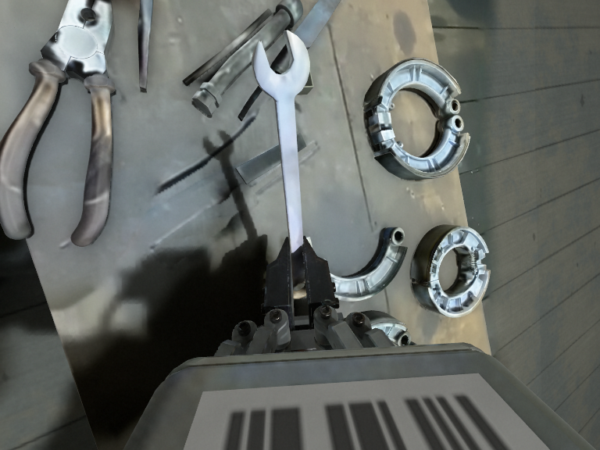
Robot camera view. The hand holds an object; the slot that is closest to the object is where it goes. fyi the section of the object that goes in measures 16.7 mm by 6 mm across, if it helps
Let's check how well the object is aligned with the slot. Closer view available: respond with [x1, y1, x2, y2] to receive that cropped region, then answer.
[230, 210, 380, 360]
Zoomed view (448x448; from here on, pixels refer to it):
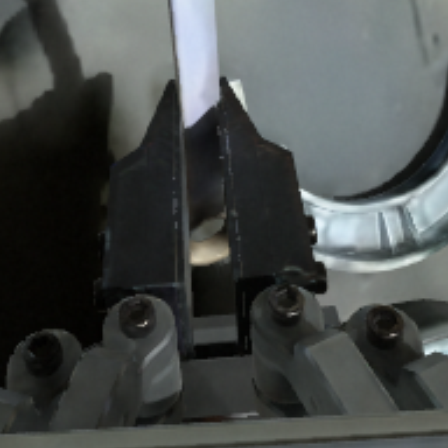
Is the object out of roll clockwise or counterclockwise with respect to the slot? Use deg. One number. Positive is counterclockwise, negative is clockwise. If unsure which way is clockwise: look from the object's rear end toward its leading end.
18
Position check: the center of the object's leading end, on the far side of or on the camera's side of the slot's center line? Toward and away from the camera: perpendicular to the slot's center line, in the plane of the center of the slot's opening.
far side
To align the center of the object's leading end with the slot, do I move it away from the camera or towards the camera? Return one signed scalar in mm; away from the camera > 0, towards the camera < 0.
-1.6
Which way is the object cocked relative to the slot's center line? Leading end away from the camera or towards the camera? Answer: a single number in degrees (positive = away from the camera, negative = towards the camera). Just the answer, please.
9
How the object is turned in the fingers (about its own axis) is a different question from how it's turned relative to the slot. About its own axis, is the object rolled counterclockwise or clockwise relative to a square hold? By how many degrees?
counterclockwise, 19 degrees
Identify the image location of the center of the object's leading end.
[209, 254]
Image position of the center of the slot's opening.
[216, 343]
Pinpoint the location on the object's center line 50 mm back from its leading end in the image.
[197, 83]
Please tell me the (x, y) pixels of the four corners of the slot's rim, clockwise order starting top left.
[175, 332], [255, 325], [259, 354], [176, 361]
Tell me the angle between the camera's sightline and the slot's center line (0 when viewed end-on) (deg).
44 degrees
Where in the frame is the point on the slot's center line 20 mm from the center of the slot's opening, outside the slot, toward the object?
[211, 279]
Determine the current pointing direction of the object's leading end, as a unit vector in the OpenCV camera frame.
[0.05, 0.84, 0.54]
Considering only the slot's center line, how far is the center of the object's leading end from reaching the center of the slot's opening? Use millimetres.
26.2 mm
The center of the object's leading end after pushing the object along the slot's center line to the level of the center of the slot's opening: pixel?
[216, 338]
